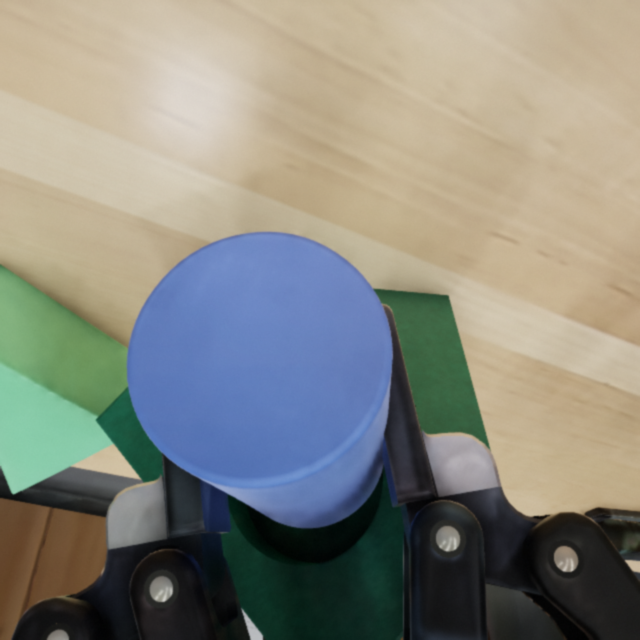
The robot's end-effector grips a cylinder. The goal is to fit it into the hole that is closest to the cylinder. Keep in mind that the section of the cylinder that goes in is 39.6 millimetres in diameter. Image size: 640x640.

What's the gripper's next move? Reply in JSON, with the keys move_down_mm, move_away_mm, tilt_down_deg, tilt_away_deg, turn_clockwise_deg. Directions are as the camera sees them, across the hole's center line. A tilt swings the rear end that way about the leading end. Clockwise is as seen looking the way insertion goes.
{"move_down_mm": 7.5, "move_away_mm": 1.4, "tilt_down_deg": 8, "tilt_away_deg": 8, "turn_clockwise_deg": 0}
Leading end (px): (308, 447)
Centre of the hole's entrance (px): (301, 476)
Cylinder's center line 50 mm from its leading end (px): (283, 389)
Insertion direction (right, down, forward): [0.25, 0.32, 0.91]
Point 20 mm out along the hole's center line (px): (278, 469)
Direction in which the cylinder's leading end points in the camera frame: [0.07, 0.40, 0.91]
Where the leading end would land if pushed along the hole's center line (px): (316, 450)
